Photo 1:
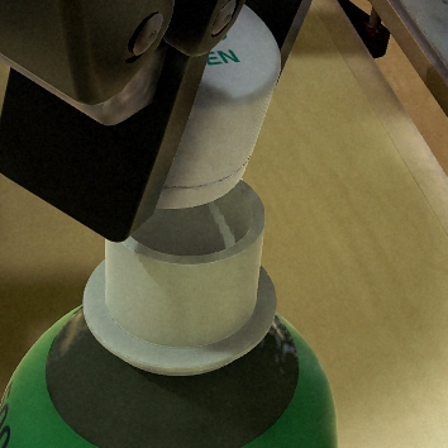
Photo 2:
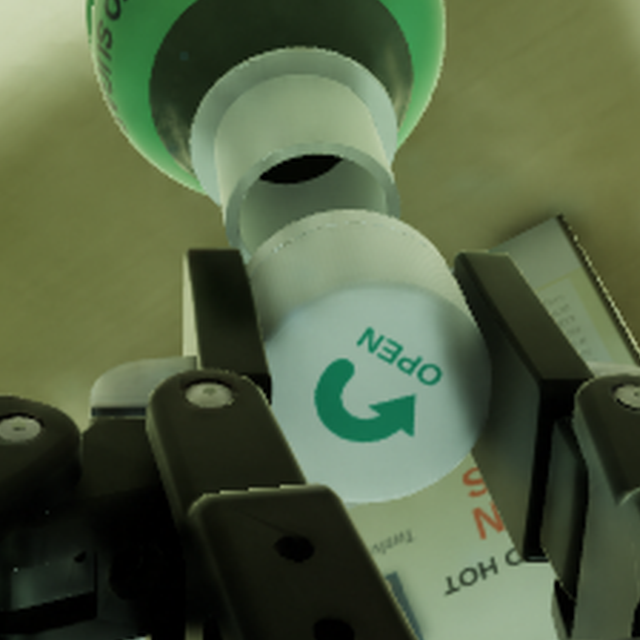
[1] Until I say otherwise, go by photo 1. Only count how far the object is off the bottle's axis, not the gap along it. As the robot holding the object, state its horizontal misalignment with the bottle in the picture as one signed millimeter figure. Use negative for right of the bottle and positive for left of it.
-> +6 mm
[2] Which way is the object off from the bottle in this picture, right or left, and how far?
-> Left, 6 mm
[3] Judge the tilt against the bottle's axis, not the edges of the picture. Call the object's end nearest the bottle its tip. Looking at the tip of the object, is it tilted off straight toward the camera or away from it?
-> Away
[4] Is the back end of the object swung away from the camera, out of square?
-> No
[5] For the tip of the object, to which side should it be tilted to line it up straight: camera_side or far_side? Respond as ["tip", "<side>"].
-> ["tip", "camera_side"]
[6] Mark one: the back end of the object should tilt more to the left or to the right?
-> left
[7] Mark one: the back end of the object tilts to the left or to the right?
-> right
